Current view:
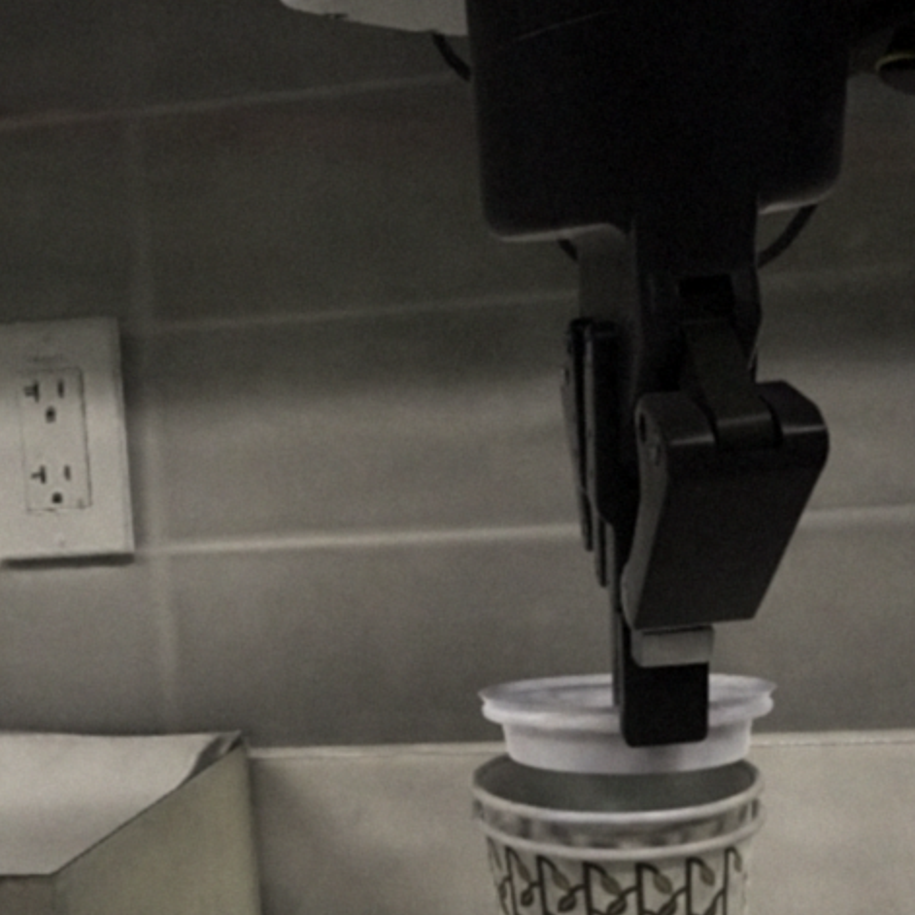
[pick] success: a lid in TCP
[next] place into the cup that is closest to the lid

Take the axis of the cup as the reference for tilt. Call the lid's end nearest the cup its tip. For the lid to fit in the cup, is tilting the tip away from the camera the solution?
Yes
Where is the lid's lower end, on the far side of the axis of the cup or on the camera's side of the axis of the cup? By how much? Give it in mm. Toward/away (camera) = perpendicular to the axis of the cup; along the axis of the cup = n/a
Unclear from this view: somewhere between 2 mm to the far side and 12 mm to the far side. I'd look again from closer, or from another side.
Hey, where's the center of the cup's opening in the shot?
(612, 772)
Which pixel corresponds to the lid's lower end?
(624, 751)
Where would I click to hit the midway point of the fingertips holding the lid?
(659, 727)
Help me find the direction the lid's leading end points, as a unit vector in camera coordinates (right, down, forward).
[0.05, 1.00, 0.00]
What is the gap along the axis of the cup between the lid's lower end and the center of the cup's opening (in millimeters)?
5 mm
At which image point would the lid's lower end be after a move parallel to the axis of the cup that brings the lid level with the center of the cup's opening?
(625, 767)
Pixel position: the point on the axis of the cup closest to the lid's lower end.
(611, 755)
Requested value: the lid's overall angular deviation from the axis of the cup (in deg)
3.2°
